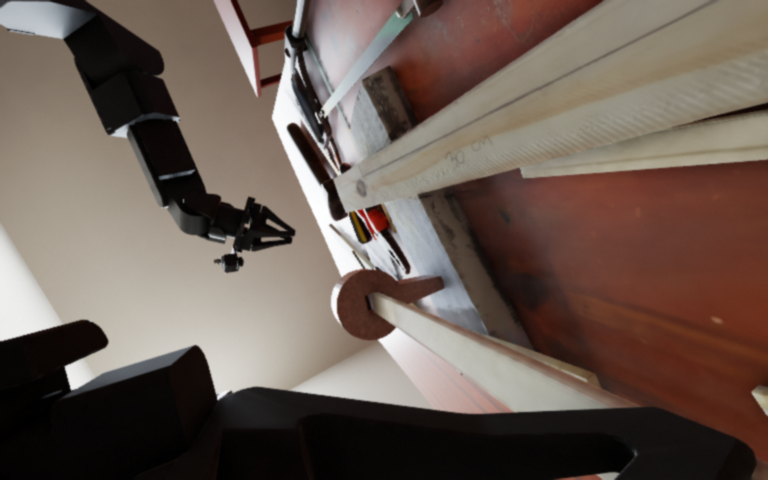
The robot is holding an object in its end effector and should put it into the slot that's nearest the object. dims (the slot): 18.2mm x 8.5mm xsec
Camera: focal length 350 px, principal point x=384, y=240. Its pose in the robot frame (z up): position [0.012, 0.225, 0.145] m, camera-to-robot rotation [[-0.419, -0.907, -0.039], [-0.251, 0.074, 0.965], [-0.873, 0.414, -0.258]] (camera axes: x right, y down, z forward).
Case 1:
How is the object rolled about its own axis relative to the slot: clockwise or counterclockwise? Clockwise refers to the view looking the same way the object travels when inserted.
Clockwise

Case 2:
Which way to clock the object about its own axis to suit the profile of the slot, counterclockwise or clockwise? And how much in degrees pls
10° counterclockwise

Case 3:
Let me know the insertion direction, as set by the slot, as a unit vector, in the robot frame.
[0.00, 1.00, 0.00]

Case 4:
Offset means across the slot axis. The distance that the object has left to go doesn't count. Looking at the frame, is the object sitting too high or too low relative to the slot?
Too high

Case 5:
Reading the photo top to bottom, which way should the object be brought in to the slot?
Toward the bottom

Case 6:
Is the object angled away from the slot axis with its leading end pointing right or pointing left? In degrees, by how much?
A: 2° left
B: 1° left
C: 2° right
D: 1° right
C

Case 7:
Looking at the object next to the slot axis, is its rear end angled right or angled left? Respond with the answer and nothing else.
Left

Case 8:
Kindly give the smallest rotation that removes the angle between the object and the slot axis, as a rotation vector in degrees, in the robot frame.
[2, 0, 0]

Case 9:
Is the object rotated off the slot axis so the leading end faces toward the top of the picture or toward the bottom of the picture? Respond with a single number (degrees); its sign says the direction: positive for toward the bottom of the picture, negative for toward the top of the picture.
-1

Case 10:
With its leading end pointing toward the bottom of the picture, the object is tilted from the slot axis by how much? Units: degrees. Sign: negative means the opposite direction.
-1
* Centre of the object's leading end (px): x=376, y=301
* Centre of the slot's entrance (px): x=371, y=304
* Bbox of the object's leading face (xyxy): [371, 292, 380, 311]
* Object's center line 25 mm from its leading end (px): x=382, y=305
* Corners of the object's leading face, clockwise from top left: x=371, y=292, x=379, y=292, x=380, y=311, x=373, y=311
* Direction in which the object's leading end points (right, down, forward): [-0.22, 0.06, 0.97]

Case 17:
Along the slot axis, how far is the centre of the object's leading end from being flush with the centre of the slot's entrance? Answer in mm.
Unclear from nearly end-on: roughly 0 to 4 mm. A look from the side would help.
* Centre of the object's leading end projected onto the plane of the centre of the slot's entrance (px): x=376, y=301
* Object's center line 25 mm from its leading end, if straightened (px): x=383, y=305
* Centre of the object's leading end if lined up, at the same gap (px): x=371, y=304
